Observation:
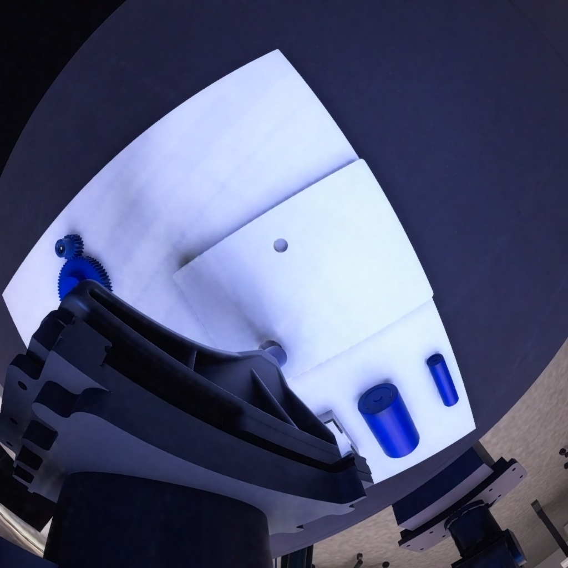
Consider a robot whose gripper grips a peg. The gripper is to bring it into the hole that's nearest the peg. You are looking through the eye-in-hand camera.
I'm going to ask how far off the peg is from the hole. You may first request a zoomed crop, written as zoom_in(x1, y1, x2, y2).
zoom_in(220, 290, 320, 390)
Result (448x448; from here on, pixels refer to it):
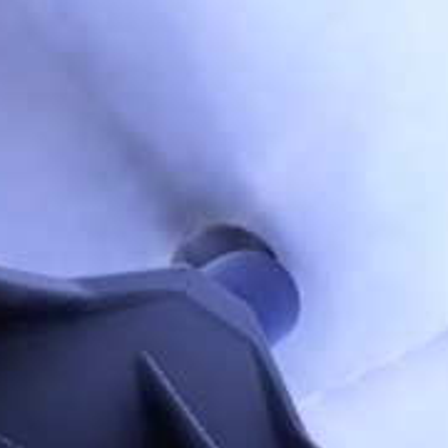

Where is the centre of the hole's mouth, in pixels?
(224, 277)

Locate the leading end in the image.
(250, 300)

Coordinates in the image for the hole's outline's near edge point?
(234, 226)

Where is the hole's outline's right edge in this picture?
(279, 288)

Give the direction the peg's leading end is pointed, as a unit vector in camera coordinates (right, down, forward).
[0.30, 0.02, 0.96]

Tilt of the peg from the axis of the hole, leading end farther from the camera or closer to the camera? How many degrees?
8 deg farther

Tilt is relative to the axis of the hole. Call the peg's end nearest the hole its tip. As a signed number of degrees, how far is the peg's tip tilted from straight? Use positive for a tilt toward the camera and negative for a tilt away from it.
-8°

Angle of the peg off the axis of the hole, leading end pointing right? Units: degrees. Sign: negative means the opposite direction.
16

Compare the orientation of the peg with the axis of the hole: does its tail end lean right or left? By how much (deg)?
16 deg left

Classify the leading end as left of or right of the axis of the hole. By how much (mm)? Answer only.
5 mm right

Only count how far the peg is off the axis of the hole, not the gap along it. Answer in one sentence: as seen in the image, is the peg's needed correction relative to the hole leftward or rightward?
Its needed correction is leftward.

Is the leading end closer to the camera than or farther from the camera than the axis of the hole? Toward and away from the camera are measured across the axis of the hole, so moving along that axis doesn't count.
Farther

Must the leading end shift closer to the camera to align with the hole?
Yes
